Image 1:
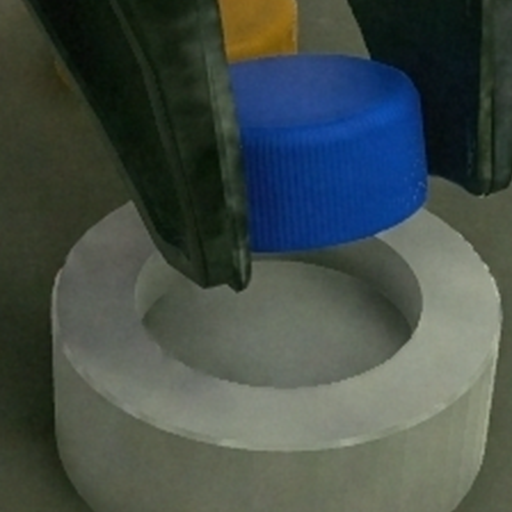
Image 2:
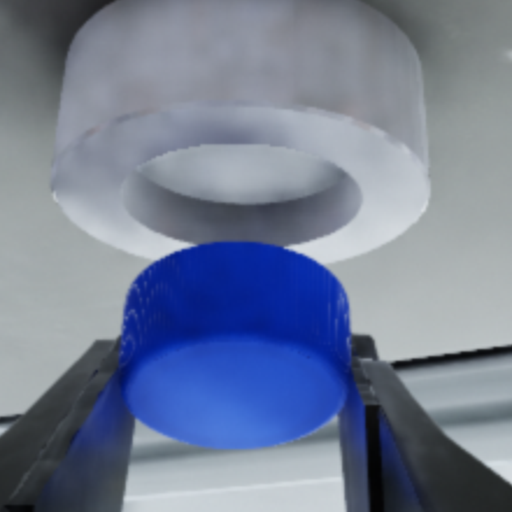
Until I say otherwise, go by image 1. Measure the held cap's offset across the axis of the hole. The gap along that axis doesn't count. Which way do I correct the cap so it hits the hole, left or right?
left
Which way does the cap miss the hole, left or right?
right
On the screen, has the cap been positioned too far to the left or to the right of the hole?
It has been positioned too far to the right.
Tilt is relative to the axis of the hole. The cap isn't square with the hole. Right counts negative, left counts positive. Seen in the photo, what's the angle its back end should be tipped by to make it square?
-8°
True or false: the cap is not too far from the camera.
True
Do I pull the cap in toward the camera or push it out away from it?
Push it out away from the camera, 2.3 mm.
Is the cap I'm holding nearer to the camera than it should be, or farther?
It's nearer than it should be.
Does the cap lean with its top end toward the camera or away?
away
